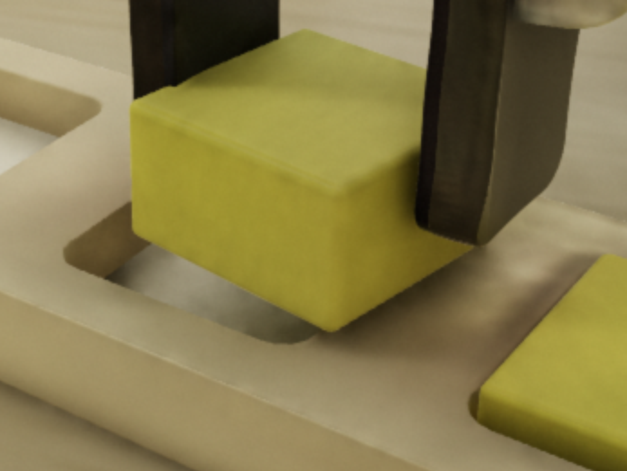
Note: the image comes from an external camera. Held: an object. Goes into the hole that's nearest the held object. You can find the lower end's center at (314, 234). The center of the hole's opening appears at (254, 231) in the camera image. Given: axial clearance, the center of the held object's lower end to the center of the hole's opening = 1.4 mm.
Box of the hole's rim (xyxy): [48, 136, 455, 353]
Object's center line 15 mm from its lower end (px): (318, 118)
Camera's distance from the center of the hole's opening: 18.5 cm
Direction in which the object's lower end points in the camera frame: [0.05, 0.89, 0.46]
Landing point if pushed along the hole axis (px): (314, 245)

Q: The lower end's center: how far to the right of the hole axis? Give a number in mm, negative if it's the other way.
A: 7

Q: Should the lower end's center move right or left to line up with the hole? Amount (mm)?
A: Left, 7 mm

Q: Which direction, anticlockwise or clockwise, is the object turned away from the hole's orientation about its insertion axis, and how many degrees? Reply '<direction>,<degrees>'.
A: clockwise,10

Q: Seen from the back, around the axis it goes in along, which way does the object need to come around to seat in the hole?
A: Counterclockwise

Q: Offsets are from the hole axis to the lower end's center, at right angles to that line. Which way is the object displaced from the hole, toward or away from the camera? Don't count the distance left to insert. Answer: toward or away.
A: toward

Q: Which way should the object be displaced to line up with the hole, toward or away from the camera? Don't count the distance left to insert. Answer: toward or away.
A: away
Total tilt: 1°
